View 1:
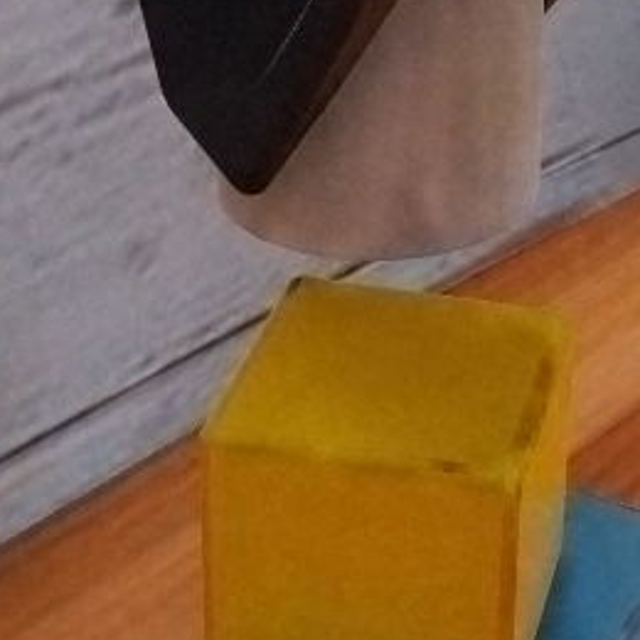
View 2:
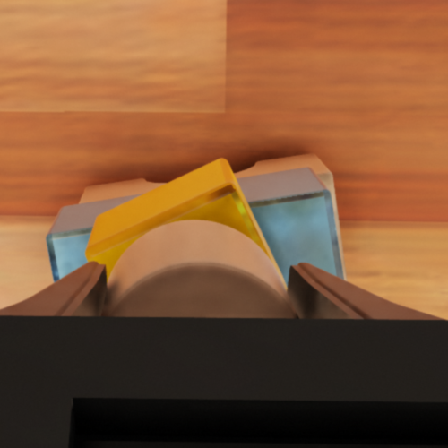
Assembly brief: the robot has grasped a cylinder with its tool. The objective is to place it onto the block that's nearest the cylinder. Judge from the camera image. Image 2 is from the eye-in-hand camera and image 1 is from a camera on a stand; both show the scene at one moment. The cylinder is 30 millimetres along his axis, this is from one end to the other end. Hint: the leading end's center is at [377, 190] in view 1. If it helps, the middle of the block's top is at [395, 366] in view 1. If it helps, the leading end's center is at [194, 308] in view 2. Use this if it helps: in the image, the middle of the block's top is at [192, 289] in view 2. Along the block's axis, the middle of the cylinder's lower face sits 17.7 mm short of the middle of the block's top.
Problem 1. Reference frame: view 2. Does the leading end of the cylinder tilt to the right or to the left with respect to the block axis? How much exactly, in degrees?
0.4° left
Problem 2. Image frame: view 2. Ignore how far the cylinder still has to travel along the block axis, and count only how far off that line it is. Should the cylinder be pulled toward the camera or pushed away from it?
pushed
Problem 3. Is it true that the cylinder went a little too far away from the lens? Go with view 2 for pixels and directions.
No
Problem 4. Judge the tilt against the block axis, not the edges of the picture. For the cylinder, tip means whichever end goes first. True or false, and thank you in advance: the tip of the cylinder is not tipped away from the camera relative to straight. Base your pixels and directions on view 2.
False
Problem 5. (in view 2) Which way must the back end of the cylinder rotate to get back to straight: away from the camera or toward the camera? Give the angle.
Away from the camera, 2.1°
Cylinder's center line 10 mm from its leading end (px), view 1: [375, 88]
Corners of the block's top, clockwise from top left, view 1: [290, 268], [577, 307], [519, 480], [194, 430]
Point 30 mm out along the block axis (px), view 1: [400, 72]
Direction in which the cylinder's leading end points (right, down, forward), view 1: [0.01, 0.91, 0.42]
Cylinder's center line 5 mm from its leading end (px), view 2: [194, 316]
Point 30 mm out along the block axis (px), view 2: [196, 349]
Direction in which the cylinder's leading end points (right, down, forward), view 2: [0.04, -0.07, 1.00]
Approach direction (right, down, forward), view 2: [0.04, -0.11, 0.99]
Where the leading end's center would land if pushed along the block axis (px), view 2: [191, 277]
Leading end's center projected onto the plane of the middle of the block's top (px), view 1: [375, 357]
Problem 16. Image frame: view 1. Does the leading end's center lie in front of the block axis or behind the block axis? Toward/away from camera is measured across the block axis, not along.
Behind
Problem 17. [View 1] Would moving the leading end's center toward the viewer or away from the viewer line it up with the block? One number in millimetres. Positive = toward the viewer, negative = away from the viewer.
1.4
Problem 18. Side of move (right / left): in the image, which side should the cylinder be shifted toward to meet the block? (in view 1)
Right
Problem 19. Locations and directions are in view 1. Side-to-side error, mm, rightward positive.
-1.9 mm
